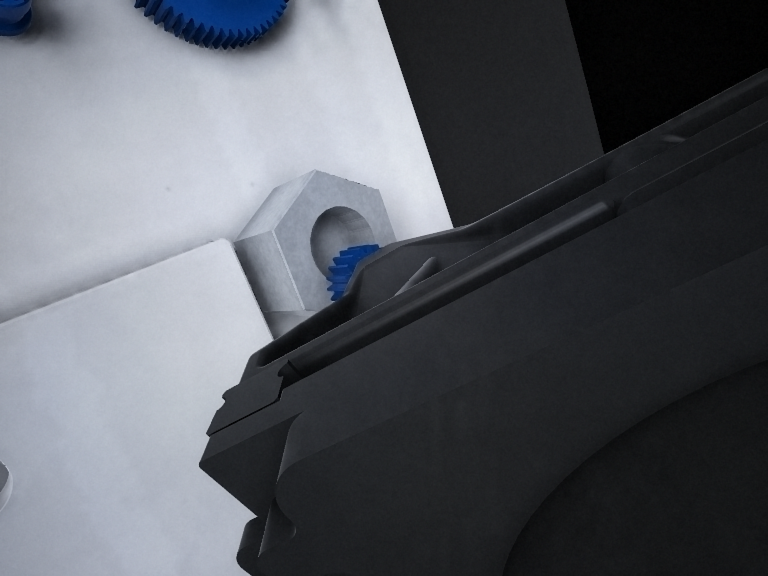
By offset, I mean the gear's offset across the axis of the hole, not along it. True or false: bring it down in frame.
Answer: False
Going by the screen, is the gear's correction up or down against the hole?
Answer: The correction is up on the screen.
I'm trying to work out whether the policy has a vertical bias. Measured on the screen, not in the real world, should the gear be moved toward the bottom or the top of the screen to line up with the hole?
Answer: Top
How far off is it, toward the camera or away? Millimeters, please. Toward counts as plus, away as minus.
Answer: -0.6 mm
